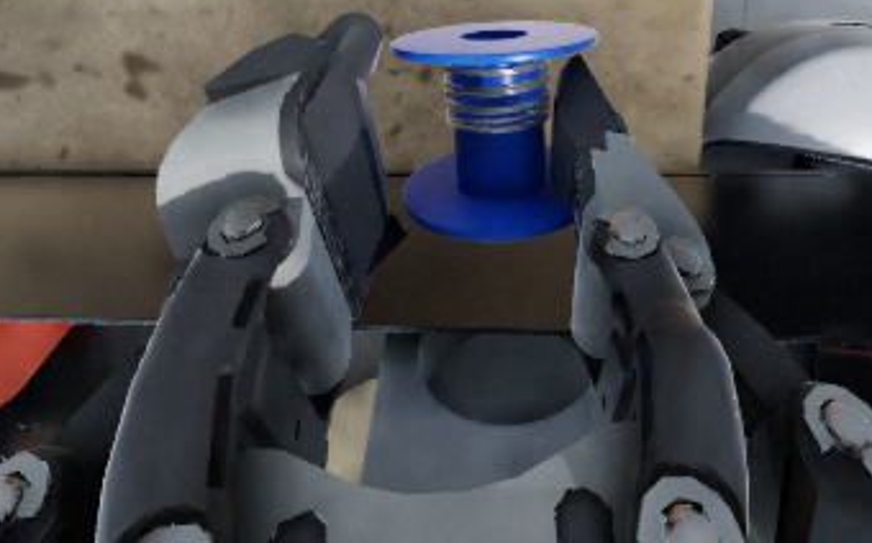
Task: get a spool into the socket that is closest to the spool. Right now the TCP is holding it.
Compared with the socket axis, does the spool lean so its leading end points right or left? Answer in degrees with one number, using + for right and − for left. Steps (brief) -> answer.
Leading end at (502, 186)
30 mm back along its center line: (496, 68)
If it were straight, that would be at (496, 67)
The difference has a component of 0.3 px left
At about 4.21 px/mm, that's 0.3 / 4.21 = 0.1 mm
Its rear end leans asin(0.1 / 30) = 0° that way
Answer: 0
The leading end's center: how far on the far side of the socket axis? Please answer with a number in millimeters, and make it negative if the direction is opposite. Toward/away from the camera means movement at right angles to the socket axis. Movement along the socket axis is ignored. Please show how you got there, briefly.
Leading end at (502, 186), socket at (510, 340)
Gap along the axis ≈ 49.4 mm
Pushed straight in, it lands at (511, 367)
Its miss has a component of 26.8 px towards the camera
Scale that way ≈ 2.93 px/mm
Offset = 26.8 / 2.93 = 9.1 mm
Answer: -9.1
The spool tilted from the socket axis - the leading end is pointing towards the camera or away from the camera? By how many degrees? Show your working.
If it were straight, the spool would be seen about 65° from end-on
It's seen about 64° from end-on
Its rear end leans 65 - 64 = 1° towards the camera, so its leading end points away from the camera
Answer: away, 1 degree
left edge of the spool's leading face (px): (404, 193)
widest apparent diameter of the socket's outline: 185 px
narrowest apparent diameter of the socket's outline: 142 px
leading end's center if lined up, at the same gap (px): (501, 171)
